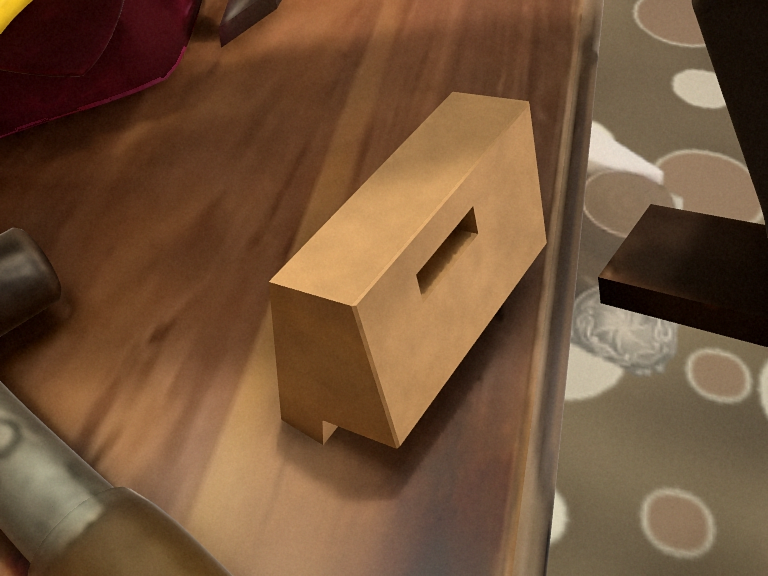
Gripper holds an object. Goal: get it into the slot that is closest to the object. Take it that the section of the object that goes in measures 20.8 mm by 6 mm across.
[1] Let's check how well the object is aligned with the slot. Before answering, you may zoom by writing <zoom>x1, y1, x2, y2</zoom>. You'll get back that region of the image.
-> <zoom>300, 20, 750, 470</zoom>
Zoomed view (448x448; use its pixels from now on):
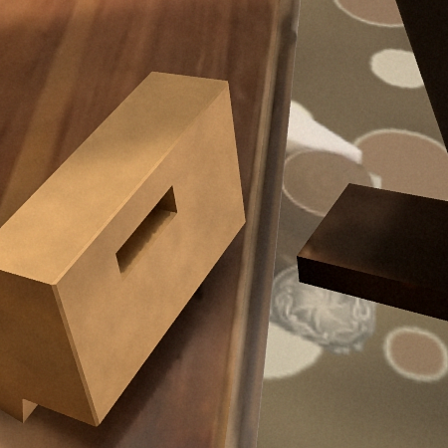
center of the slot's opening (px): (148, 232)
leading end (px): (323, 231)
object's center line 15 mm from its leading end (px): (409, 250)
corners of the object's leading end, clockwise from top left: (346, 182), (347, 208), (299, 282), (296, 255)
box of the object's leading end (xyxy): [296, 182, 347, 282]
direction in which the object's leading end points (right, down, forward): [-0.80, -0.23, 0.55]
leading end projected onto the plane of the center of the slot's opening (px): (153, 195)

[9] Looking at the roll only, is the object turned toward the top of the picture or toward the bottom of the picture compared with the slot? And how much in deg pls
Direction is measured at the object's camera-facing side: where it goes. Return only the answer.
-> 1° down

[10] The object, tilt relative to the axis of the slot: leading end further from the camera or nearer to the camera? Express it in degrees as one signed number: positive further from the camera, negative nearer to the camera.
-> 1

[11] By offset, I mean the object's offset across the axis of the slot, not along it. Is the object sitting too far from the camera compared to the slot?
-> No

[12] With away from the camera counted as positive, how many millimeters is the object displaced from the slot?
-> -1.0 mm

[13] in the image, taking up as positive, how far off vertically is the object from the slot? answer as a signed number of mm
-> +7.2 mm
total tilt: 1°
